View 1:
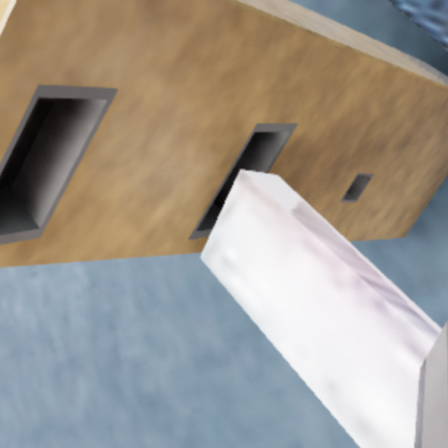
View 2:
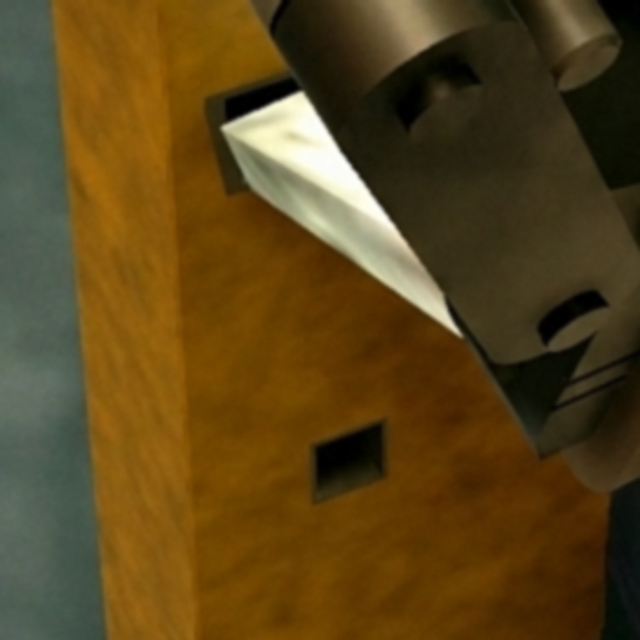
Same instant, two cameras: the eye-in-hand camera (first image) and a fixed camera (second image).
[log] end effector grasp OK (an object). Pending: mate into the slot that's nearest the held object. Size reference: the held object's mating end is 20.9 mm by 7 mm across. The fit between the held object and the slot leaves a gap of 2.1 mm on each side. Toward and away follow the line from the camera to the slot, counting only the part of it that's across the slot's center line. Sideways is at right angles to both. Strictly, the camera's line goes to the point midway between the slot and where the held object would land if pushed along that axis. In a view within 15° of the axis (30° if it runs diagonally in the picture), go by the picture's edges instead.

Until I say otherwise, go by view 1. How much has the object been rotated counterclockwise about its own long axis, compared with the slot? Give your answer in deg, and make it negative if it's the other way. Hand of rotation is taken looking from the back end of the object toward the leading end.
1

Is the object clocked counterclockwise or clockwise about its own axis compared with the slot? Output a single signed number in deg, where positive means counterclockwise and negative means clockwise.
1

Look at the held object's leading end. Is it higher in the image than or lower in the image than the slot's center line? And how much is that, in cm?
0.59 cm lower

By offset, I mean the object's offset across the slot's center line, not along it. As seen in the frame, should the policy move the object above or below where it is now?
Above

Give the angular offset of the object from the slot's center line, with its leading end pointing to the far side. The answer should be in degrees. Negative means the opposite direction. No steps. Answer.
16

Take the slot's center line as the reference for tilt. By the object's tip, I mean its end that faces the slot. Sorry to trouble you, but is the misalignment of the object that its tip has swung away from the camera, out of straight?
Yes

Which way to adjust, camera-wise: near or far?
Far.

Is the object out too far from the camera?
No
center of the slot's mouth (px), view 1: [243, 181]
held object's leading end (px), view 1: [234, 213]
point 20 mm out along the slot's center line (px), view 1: [312, 245]
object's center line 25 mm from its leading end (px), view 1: [307, 291]
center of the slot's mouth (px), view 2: [342, 106]
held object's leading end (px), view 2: [314, 119]
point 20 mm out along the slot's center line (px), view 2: [438, 225]
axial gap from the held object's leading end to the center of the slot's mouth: 0.41 cm
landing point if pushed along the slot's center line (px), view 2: [295, 95]
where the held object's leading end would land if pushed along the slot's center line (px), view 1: [221, 201]

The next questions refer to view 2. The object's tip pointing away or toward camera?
away

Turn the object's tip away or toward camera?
toward

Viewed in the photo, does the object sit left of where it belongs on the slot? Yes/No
Yes
